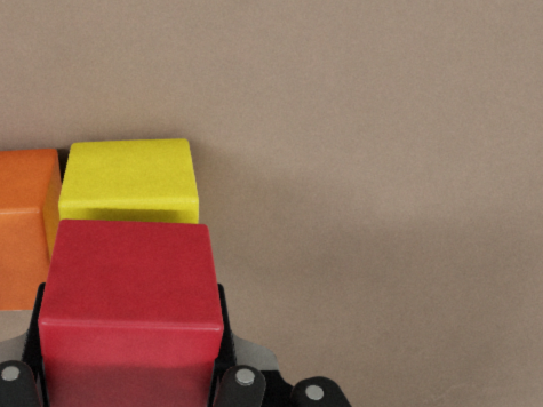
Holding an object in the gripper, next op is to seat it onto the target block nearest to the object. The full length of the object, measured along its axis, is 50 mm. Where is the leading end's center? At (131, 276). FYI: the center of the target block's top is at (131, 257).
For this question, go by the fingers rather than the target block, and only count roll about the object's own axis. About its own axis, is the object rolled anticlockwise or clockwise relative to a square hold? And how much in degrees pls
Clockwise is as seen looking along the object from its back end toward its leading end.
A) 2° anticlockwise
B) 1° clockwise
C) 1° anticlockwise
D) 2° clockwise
D

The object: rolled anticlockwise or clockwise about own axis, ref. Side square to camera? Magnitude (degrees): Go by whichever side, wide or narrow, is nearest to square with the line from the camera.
1° clockwise

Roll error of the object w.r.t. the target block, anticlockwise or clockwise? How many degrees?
4° clockwise

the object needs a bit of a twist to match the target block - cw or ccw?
ccw

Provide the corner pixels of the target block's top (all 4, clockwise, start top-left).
(57, 203), (199, 198), (195, 304), (72, 307)

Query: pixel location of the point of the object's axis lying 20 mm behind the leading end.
(130, 315)

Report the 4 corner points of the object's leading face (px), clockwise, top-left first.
(59, 216), (208, 221), (193, 328), (65, 323)

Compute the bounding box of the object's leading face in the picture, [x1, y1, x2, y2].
[59, 216, 208, 328]

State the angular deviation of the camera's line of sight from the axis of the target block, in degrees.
38

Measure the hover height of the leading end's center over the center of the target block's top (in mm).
11.6

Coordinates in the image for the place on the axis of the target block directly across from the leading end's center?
(130, 277)

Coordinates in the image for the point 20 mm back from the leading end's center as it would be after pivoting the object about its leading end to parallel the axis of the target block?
(131, 315)

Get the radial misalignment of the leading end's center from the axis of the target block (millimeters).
0.4
